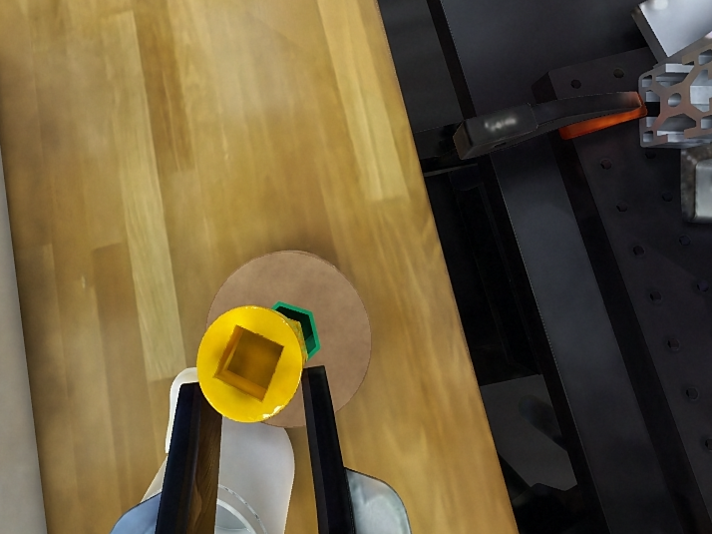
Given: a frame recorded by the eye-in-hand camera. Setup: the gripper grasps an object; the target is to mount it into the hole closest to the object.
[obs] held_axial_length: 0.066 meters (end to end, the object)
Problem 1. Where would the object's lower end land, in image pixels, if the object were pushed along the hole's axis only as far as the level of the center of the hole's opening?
[280, 332]
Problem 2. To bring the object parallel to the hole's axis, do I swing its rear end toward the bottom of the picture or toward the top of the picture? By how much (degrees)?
down, 10°
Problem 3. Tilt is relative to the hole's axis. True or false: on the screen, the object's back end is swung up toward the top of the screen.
True
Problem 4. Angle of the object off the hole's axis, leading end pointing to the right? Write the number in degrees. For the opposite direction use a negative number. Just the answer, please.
1
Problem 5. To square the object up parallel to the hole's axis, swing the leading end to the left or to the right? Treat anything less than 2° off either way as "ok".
ok
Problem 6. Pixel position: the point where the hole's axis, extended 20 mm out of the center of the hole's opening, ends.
[283, 347]
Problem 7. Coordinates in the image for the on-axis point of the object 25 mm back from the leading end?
[268, 350]
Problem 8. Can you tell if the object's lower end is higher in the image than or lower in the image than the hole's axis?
higher
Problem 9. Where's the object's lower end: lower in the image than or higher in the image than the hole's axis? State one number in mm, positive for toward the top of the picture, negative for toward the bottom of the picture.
2
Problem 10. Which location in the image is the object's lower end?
[275, 346]
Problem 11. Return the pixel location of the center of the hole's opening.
[286, 336]
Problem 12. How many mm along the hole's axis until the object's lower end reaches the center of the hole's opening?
Can't tell exactly when looking along the axis: probably 20 to 42 mm. A side view would settle it.
